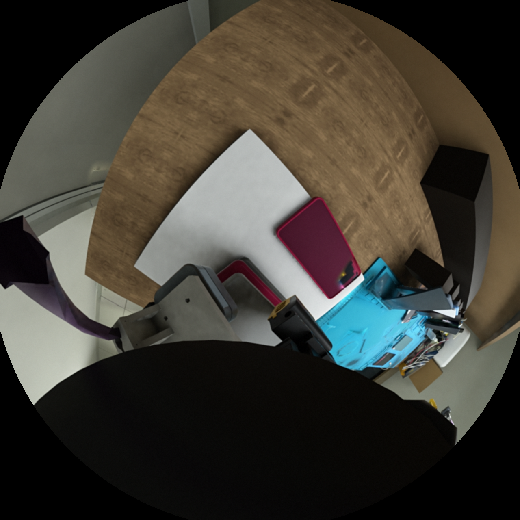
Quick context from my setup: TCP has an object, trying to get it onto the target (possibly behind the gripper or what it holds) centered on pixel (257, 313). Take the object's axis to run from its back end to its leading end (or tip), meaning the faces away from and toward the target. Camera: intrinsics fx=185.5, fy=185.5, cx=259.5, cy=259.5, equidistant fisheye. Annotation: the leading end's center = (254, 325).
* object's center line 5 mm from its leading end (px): (255, 329)
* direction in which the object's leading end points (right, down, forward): [-0.26, -0.45, 0.85]
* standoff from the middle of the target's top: 34.8 mm
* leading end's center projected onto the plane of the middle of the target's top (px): (250, 305)
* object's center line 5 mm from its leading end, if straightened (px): (254, 329)
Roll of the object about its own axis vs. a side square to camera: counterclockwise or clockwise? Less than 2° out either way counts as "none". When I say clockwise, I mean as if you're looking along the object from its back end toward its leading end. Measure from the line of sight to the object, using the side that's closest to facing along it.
counterclockwise
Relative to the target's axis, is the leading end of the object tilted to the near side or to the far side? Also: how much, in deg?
0°
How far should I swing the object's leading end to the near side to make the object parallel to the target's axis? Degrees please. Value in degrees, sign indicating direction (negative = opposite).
0
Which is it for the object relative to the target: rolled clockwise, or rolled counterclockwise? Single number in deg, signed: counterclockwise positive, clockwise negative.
-1
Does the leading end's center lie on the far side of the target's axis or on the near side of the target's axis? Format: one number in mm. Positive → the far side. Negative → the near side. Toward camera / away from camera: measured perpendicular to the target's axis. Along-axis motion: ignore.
-16.8
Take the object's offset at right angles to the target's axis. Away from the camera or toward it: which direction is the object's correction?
Away from the camera.
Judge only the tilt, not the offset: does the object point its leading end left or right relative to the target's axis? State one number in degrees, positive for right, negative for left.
-5
